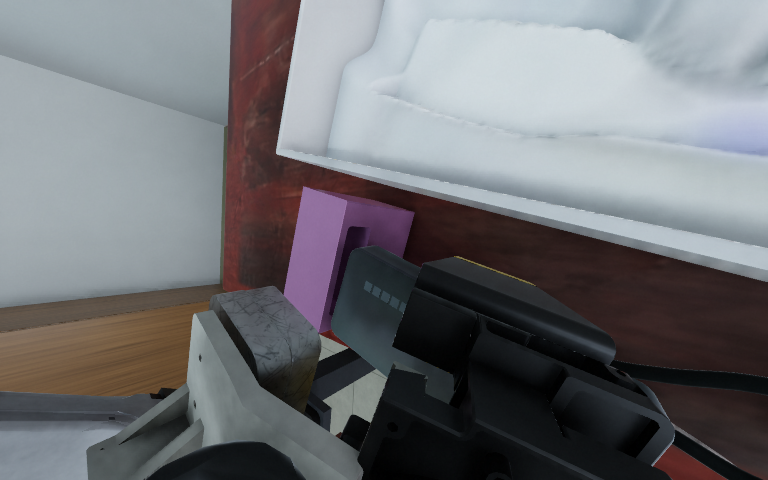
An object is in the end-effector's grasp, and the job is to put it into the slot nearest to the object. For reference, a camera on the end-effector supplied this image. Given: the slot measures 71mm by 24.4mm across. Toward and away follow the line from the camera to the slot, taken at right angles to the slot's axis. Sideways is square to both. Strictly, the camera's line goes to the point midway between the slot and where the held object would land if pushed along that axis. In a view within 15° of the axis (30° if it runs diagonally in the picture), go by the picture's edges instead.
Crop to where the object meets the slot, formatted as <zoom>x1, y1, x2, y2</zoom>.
<zoom>230, 170, 430, 370</zoom>
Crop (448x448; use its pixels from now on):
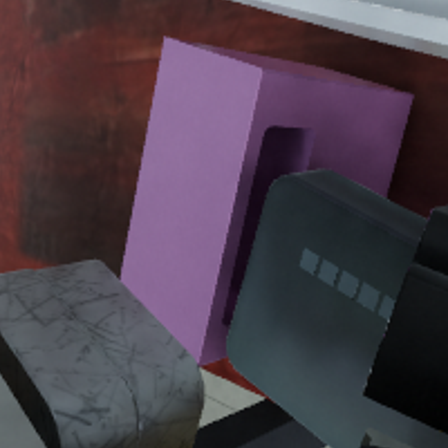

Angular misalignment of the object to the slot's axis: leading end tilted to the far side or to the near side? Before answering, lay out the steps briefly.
If it were straight, the object would be seen about 51° from end-on
It's seen about 60° from end-on
Its back end leans 60 - 51 = 9° to the far side, so its leading end points to the near side
So: near side

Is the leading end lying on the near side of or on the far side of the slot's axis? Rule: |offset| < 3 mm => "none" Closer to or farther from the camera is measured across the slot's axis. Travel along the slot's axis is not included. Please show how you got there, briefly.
Leading end at (266, 259), slot at (269, 227)
Gap along the axis ≈ 7.2 mm
Pushed straight in, it lands at (252, 250)
Its miss has a component of 1.5 px to the near side
Scale that way ≈ 1.92 px/mm
Offset = 1.5 / 1.92 = 0.8 mm
So: none
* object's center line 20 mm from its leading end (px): (312, 290)
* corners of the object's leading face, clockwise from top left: (267, 178), (312, 170), (266, 327), (220, 349)
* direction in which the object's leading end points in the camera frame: [-0.79, -0.39, 0.48]
